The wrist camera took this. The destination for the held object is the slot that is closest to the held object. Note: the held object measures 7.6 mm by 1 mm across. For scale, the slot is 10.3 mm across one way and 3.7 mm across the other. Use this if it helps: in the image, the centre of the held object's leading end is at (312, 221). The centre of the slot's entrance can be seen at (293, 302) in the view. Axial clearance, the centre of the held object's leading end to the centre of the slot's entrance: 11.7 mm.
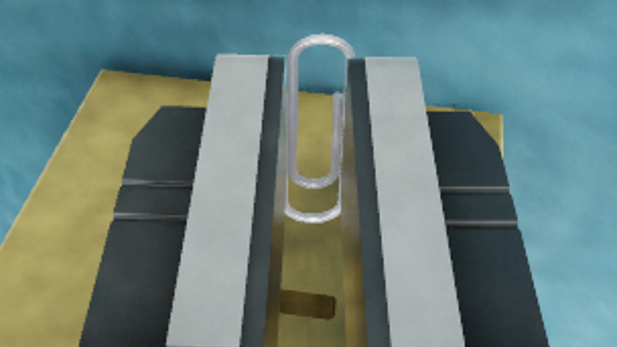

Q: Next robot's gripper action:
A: Tilt the held object's back end 10 deg farther from the camera, pivoting on its leading end. Roll it 9 deg clockwise, as seen from its back end. Move the held object 1.9 mm left and 1.6 mm closer to the camera. Then guide it straight in.

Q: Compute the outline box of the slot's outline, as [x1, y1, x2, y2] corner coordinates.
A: [250, 286, 337, 319]

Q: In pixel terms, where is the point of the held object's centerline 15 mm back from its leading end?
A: (314, 133)

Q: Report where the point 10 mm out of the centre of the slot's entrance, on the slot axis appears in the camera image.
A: (294, 241)

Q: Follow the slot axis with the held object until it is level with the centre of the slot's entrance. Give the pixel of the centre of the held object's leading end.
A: (310, 293)

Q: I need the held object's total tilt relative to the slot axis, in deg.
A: 10
